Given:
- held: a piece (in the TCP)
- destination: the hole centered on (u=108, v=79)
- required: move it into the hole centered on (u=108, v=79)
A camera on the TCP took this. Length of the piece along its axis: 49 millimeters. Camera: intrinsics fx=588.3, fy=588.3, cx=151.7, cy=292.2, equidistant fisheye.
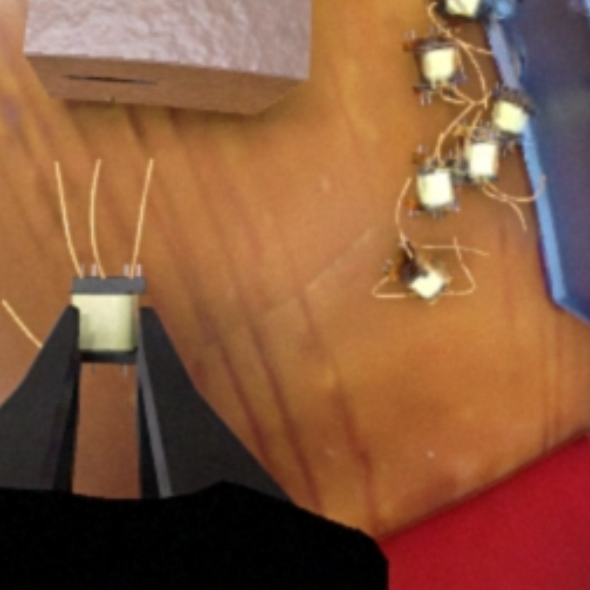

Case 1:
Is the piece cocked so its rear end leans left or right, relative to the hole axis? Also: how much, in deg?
right, 3°

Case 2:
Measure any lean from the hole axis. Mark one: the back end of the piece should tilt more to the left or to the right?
left

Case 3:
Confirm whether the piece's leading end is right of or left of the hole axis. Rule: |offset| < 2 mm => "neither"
neither

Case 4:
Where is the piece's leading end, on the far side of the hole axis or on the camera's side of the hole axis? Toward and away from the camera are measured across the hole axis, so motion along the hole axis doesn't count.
camera's side

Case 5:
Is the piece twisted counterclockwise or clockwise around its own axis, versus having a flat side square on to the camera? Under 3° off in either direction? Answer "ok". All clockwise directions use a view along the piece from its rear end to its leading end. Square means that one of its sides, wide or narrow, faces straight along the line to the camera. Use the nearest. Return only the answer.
counterclockwise

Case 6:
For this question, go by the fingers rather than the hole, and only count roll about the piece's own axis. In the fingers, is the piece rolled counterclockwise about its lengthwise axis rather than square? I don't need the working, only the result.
yes

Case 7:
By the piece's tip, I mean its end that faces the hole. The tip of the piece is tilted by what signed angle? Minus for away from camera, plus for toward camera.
-8°

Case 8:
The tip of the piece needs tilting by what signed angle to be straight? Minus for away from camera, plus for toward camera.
+8°

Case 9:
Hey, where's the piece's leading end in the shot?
[103, 159]

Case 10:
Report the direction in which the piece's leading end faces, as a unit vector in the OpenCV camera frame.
[0.01, -1.00, 0.00]

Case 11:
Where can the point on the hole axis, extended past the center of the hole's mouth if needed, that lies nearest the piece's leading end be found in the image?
[101, 163]

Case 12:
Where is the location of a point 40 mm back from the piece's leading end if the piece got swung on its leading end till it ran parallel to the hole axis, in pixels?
[91, 334]

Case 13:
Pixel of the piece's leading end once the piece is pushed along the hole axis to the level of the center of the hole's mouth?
[110, 70]
